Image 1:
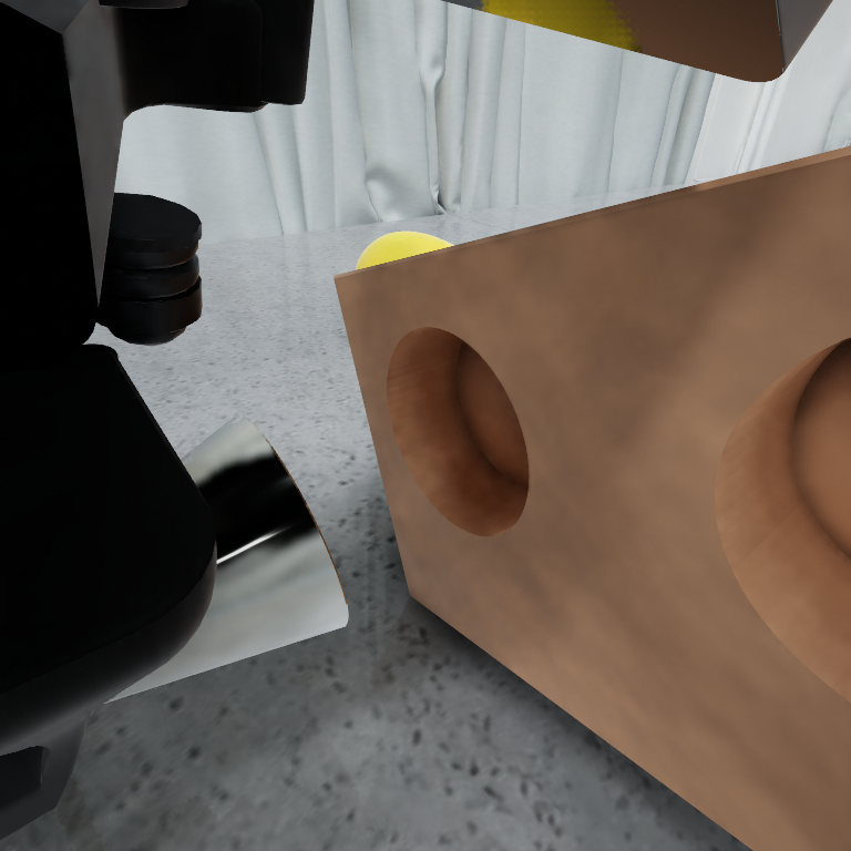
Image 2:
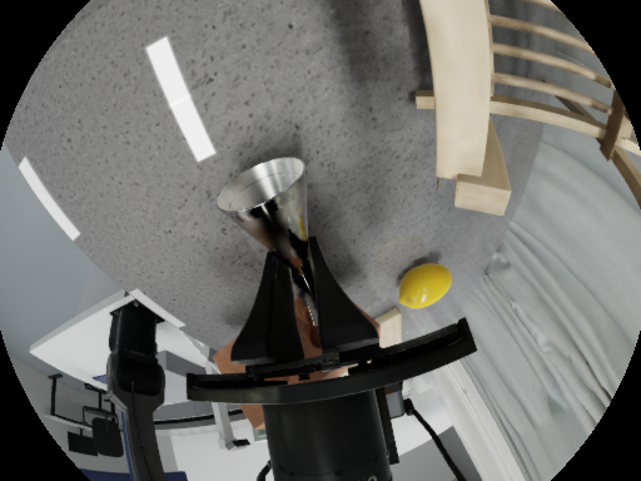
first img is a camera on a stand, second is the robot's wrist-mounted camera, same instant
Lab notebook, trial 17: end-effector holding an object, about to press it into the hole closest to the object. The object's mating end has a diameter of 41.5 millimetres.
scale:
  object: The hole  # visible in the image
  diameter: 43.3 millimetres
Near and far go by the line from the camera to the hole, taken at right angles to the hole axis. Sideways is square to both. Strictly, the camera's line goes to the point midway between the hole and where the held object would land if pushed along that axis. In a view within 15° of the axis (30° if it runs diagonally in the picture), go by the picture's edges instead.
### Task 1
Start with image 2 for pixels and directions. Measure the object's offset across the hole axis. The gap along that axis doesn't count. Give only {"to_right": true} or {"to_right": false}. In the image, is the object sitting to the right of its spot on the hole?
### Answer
{"to_right": true}

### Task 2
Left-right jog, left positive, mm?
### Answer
5.1 mm

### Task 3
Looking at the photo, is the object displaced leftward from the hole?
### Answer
No

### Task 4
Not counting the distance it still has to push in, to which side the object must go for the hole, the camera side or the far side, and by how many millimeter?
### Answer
To the camera side, 7.2 mm.

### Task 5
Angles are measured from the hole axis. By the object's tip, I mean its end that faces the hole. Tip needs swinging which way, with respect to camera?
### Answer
Away from the camera.

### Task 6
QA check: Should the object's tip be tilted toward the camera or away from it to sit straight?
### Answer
The tip should be tilted 5° away from the camera.
